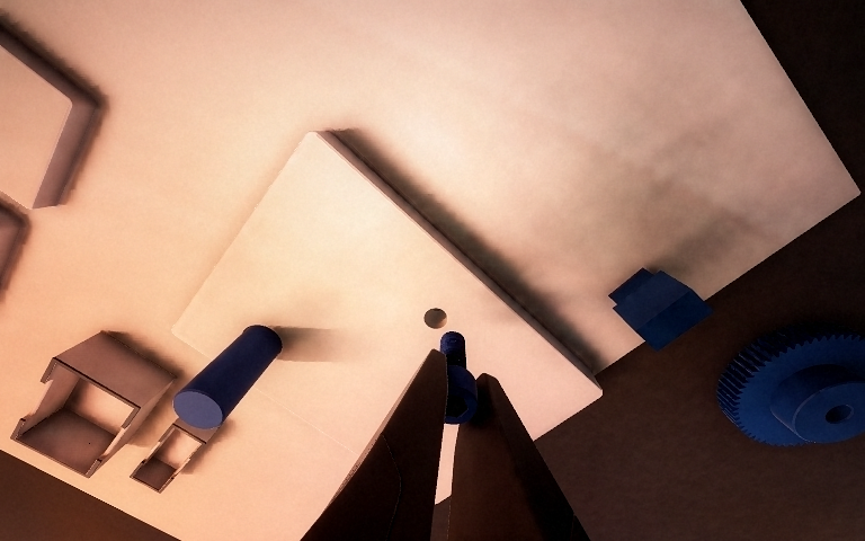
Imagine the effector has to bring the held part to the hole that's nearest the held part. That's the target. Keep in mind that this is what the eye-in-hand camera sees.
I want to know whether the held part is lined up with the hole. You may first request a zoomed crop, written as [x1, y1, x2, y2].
[400, 260, 550, 410]
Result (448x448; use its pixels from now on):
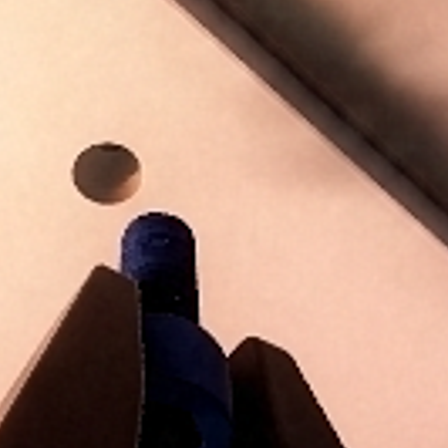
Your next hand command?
Shift the held part 6 mm to the left and 2 mm further from the camera. Then guide it straight in.
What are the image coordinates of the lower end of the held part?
x=158, y=240
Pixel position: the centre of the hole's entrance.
x=107, y=174
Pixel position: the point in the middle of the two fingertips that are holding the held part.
x=153, y=338
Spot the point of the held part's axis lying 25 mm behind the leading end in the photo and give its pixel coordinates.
x=158, y=406
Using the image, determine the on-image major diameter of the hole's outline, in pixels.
70 px
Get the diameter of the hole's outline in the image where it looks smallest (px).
60 px
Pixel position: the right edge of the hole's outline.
x=142, y=175
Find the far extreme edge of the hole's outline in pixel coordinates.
x=107, y=204
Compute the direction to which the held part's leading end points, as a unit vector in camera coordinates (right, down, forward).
[0.06, -0.36, 0.93]
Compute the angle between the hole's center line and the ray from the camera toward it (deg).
31°
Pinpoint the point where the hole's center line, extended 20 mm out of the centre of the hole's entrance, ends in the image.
x=100, y=268
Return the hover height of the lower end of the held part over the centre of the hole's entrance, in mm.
18 mm
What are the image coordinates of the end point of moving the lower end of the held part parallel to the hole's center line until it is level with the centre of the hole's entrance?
x=156, y=160
